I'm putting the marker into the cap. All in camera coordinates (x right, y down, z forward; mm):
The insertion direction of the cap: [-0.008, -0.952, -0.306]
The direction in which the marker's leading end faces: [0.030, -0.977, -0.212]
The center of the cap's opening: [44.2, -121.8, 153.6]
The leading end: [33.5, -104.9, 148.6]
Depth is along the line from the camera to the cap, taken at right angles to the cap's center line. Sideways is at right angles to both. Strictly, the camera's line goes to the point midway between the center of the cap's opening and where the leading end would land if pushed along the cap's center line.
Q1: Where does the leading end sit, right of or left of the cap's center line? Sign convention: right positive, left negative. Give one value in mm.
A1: -8

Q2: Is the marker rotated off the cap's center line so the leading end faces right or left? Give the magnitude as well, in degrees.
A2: 1° right

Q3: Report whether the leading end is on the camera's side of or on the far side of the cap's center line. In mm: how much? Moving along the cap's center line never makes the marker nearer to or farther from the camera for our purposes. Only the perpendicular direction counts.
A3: 12 mm to the camera's side

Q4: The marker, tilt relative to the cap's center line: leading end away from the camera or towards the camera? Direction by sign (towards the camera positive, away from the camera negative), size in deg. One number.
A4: -6
